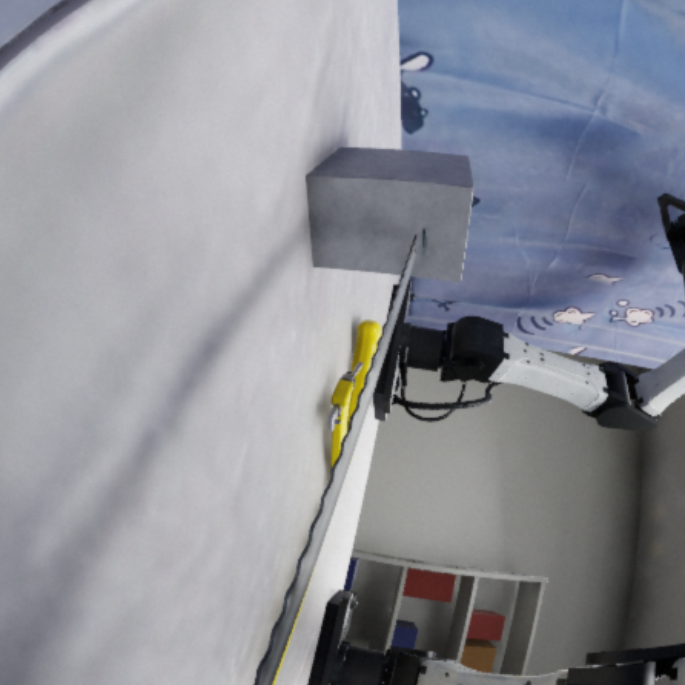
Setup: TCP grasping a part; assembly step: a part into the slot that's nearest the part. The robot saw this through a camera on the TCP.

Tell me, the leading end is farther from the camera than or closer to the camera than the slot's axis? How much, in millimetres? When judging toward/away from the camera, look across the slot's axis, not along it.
0.4 mm closer

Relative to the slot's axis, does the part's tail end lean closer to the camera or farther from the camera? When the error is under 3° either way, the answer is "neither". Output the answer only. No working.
neither

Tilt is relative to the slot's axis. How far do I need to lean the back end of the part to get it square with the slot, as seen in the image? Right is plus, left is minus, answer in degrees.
2°

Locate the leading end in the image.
(417, 241)

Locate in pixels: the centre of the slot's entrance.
(424, 242)

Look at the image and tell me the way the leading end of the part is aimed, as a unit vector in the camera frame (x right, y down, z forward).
[0.27, -0.66, 0.70]

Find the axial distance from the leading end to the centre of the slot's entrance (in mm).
2.1

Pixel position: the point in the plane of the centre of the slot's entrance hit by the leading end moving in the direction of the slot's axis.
(417, 239)
